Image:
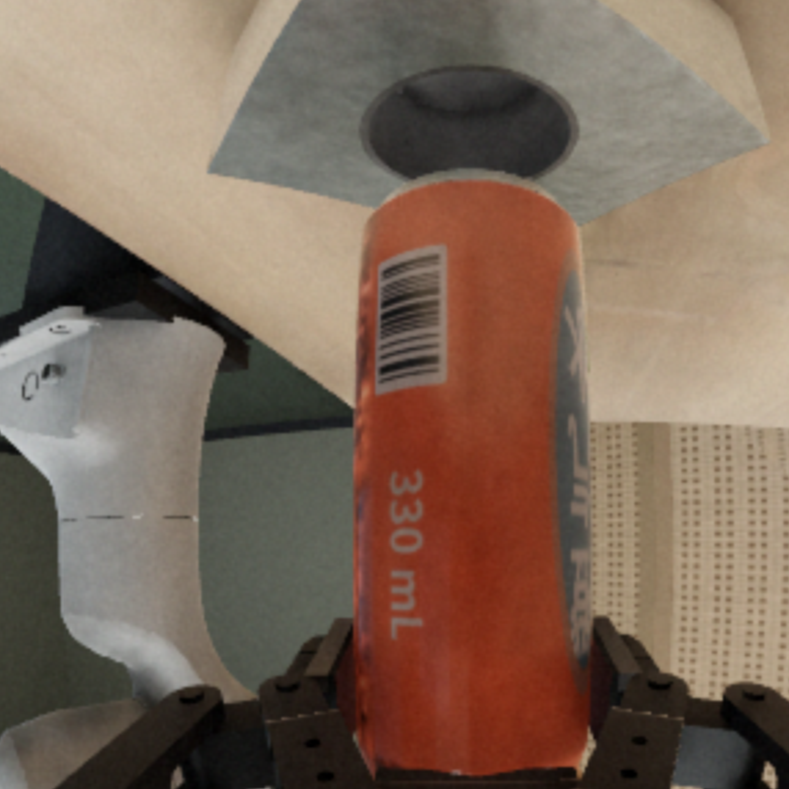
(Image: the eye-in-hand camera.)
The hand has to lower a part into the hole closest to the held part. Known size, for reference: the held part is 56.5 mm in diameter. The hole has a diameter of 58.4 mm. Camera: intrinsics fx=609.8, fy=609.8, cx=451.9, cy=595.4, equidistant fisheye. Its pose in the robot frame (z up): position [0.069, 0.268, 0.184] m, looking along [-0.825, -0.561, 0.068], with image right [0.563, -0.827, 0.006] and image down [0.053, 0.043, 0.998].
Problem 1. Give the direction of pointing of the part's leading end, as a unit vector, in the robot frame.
[-0.01, -0.01, -1.00]
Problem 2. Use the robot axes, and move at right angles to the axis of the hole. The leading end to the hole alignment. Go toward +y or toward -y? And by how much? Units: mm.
-y, 3 mm
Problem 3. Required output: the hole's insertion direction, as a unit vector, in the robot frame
[0.00, 0.00, -1.00]
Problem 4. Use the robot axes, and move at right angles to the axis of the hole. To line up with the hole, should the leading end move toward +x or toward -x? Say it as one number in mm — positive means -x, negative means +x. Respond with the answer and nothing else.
3
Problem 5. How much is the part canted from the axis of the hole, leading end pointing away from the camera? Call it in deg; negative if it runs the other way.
1
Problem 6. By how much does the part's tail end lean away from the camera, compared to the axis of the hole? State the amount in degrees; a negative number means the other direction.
-1
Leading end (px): (469, 219)
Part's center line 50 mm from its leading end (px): (471, 392)
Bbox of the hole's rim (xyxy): [368, 71, 570, 188]
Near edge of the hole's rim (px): (467, 70)
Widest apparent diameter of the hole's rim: 202 px
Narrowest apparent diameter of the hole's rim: 117 px
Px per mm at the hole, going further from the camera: 2.0
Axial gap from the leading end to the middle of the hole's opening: 33 mm
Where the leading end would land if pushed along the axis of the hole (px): (467, 128)
